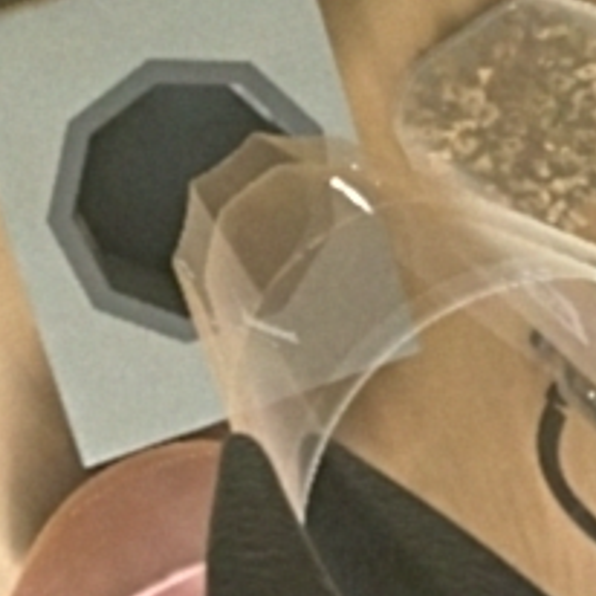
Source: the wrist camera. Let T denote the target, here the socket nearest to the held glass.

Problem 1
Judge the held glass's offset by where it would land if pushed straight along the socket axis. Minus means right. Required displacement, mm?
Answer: 27 mm
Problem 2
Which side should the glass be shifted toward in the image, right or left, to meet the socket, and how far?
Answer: Left, 27 mm
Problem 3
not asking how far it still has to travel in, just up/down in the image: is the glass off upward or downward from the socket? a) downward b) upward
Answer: a
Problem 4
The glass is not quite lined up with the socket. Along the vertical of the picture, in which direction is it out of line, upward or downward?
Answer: Downward
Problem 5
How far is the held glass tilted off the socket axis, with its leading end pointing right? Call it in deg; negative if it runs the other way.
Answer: 0
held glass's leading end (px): (285, 239)
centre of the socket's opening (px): (193, 198)
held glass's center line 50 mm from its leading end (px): (348, 306)
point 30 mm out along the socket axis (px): (215, 228)
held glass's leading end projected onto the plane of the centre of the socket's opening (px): (277, 231)
